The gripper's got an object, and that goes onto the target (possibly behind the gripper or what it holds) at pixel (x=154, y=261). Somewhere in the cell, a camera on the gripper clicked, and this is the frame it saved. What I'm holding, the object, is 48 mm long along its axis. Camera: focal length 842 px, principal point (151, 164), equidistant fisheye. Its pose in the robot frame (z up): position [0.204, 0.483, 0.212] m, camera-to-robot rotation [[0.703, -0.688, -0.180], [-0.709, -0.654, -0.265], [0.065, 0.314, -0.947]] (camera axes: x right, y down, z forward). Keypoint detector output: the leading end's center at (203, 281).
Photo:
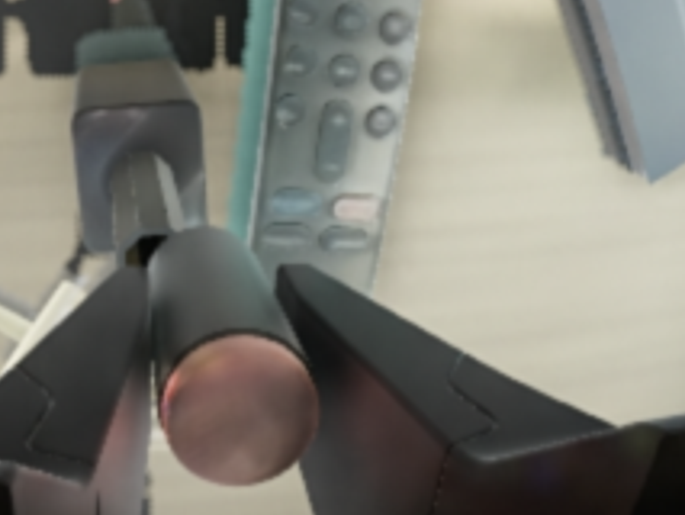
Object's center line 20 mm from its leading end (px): (216, 327)
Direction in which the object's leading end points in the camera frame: [-0.02, -0.16, 0.99]
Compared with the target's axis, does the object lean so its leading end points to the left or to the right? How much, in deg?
0 deg
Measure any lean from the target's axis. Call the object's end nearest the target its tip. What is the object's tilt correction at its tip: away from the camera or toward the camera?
The tip needs 10° toward the camera.
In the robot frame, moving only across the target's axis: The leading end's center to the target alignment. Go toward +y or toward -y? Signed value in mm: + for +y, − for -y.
3.2
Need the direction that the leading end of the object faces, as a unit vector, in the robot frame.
[-0.09, -0.14, -0.99]
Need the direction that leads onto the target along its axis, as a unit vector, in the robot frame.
[0.00, 0.00, -1.00]
